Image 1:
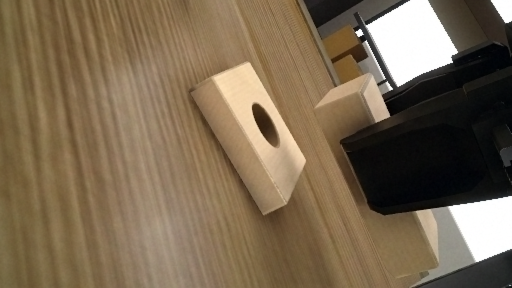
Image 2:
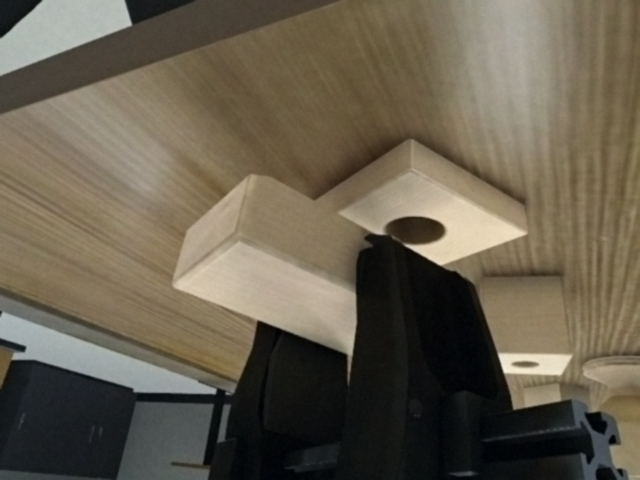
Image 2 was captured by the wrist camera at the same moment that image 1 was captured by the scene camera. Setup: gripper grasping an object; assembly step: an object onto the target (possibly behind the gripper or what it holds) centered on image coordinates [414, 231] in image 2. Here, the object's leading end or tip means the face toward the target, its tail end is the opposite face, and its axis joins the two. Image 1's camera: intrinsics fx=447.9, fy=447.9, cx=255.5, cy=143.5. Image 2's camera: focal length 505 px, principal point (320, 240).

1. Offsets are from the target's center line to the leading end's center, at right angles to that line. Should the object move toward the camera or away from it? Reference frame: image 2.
away

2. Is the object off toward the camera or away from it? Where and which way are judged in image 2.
toward

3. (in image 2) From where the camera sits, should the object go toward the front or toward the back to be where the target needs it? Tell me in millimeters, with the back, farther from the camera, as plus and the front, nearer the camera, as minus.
+22.6 mm

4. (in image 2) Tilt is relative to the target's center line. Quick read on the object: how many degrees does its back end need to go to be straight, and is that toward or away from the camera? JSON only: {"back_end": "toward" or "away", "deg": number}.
{"back_end": "away", "deg": 6}

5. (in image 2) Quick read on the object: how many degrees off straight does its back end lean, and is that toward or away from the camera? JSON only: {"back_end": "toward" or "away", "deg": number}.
{"back_end": "toward", "deg": 6}

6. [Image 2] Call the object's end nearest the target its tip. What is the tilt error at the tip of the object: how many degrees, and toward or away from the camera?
6° away from the camera

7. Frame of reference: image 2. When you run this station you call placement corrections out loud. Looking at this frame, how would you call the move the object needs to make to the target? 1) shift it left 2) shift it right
2
